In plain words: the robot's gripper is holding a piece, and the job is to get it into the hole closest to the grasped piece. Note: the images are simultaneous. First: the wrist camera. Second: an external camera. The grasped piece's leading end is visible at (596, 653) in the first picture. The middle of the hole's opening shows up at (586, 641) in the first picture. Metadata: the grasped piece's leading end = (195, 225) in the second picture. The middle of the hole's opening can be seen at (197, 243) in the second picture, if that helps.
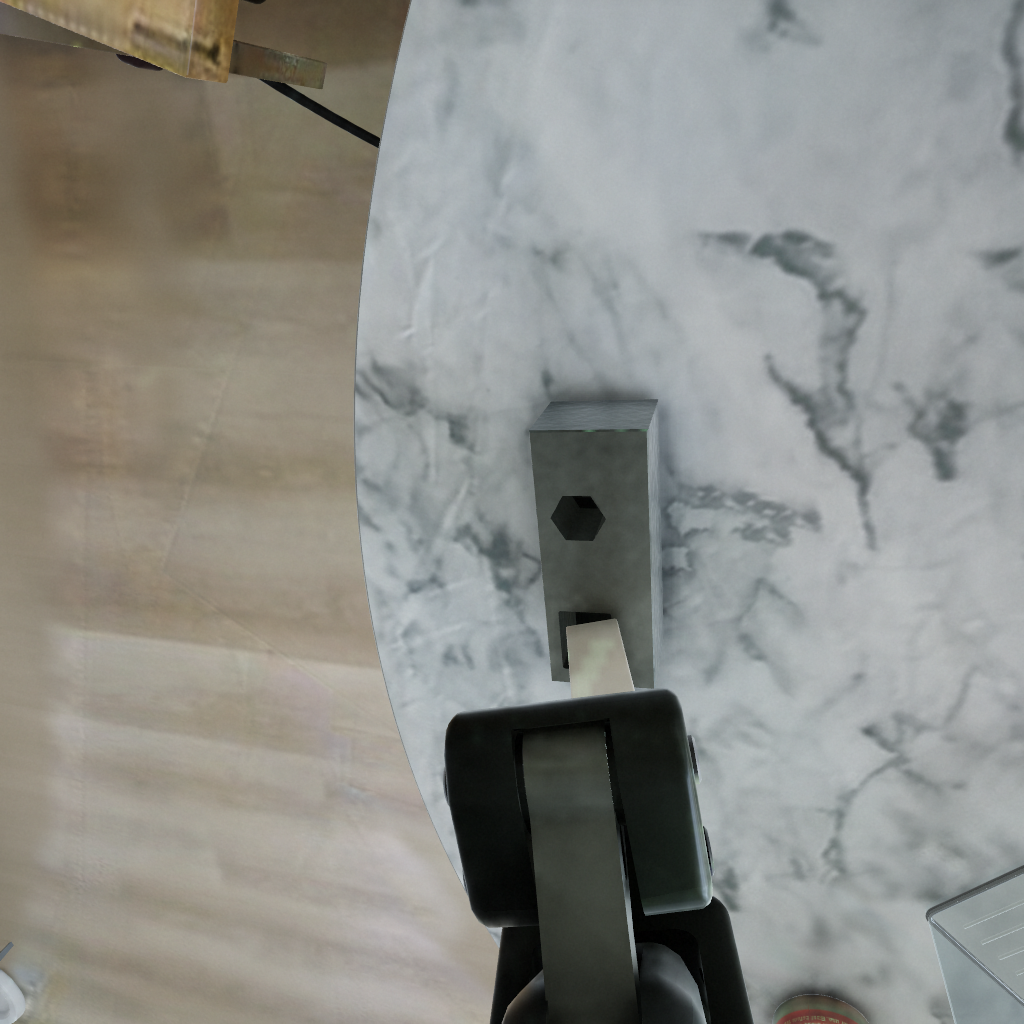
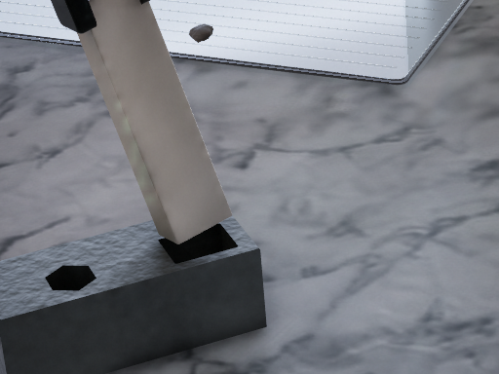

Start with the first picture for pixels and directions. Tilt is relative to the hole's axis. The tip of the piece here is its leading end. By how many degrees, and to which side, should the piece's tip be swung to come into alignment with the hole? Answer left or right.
9 degrees, right

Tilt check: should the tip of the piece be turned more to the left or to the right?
right

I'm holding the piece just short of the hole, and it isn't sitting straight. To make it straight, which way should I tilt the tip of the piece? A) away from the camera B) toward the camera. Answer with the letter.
B

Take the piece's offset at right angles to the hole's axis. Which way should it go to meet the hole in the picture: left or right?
Left

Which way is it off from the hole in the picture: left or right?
Right

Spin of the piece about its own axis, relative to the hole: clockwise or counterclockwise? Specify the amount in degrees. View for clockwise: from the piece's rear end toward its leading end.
Counterclockwise, 7 deg

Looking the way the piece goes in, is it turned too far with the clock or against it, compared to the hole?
Against it

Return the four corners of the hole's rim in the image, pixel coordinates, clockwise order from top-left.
(558, 610), (611, 613), (614, 672), (563, 668)

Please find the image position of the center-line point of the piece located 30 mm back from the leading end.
(602, 690)

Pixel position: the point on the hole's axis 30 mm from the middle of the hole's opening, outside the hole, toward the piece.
(570, 692)

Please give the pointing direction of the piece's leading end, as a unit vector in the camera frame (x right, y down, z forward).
[0.04, -0.21, 0.98]

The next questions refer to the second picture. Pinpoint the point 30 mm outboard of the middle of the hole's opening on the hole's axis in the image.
(190, 171)

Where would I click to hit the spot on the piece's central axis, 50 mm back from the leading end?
(146, 103)

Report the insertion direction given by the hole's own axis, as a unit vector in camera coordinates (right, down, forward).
[0.07, 0.86, 0.50]

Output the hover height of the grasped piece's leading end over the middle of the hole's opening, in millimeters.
4.7 mm

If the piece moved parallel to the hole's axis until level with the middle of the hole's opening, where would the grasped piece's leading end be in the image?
(197, 236)

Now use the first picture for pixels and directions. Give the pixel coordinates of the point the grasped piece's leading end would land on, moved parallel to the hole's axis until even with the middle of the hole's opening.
(598, 645)
